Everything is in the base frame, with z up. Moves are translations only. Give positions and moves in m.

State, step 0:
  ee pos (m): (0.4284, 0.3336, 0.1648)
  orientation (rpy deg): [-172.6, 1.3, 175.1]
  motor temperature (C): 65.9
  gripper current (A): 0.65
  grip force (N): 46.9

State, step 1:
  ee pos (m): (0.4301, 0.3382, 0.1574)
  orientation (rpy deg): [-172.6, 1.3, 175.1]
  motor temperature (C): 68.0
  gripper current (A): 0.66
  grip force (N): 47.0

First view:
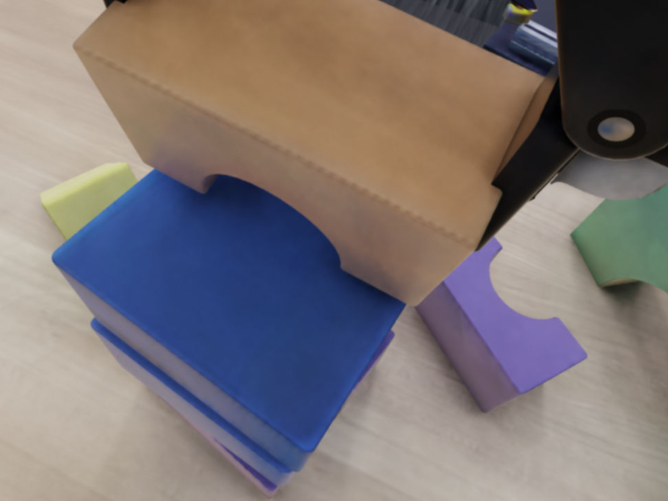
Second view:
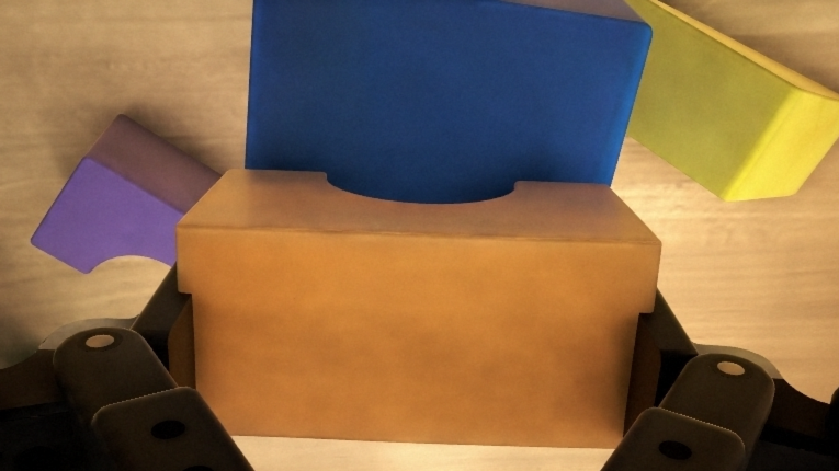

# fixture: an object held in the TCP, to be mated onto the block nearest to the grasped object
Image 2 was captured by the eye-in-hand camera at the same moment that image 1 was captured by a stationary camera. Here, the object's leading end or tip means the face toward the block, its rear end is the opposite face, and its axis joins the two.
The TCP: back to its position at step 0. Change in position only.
(-0.0017, -0.0046, 0.0074)
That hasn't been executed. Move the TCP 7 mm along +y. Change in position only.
(0.0000, 0.0070, 0.0000)
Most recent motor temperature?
68.0 C
